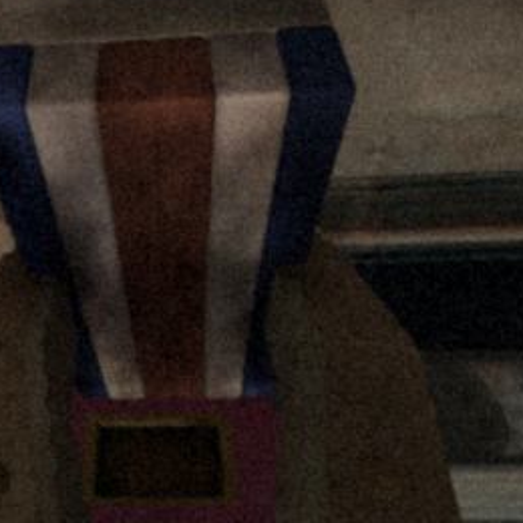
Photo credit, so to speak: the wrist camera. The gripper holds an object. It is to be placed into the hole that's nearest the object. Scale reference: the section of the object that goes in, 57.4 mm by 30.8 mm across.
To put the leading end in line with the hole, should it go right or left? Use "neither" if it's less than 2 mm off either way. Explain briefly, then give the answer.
Leading end at (172, 348), hole at (157, 457)
Gap along the axis ≈ 128.9 mm
Pushed straight in, it lands at (180, 460)
Its miss has a component of 22.7 px right
Scale that way ≈ 2.13 px/mm
Offset = 22.7 / 2.13 = 10.7 mm
Answer: left
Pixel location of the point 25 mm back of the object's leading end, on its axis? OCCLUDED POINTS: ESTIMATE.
(170, 312)
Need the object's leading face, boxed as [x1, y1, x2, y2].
[78, 299, 273, 401]
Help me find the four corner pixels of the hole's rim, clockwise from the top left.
(96, 421), (217, 419), (225, 496), (94, 497)
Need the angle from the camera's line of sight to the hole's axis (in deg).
14
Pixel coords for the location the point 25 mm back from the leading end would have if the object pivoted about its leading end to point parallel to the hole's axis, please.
(169, 312)
